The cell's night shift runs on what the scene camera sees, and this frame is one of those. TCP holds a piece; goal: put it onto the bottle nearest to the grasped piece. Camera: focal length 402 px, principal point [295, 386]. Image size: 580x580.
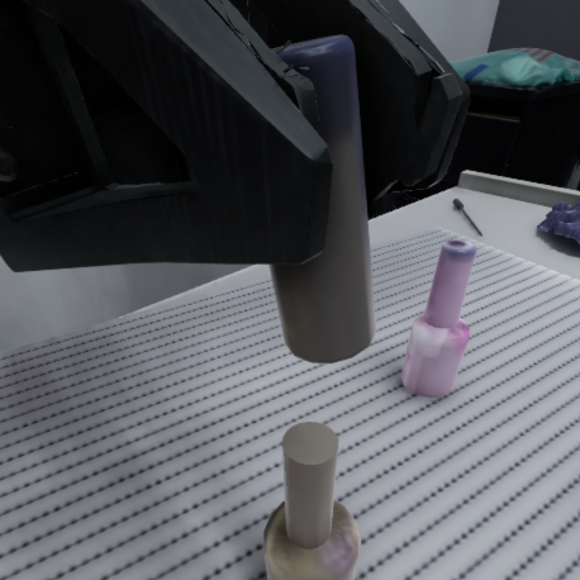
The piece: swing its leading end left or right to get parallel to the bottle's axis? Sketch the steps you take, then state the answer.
Leading end at [330, 337]
30 mm back along its center line: [302, 137]
If it were straight, that would be at [342, 131]
The difference has a component of 39.8 px left
At about 8.22 px/mm, that's 39.8 / 8.22 = 4.8 mm
Its tail end leans asin(4.8 / 30) = 9° that way, so its leading end points right
Final answer: left
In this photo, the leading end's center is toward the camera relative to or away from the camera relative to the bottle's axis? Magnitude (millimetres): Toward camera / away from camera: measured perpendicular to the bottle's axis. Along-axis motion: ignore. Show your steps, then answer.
Leading end at [330, 337], bottle at [310, 442]
Gap along the axis ≈ 25.1 mm
Pushed straight on, it lands at [324, 436]
Its miss has a component of 6.9 px away from the camera
Scale that way ≈ 3.58 px/mm
Offset = 6.9 / 3.58 = 1.9 mm
Final answer: away, 1.9 mm
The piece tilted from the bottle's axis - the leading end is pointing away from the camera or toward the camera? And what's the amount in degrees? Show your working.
If it were straight, the piece would be seen about 56° from end-on
It's seen about 54° from end-on
Its tail end leans 56 - 54 = 2° toward the camera, so its leading end points away from the camera
Final answer: away, 2°
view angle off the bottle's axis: 41°
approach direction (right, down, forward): [0.01, 0.76, 0.66]
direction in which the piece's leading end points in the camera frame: [0.17, 0.73, 0.66]
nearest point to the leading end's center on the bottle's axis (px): [312, 342]
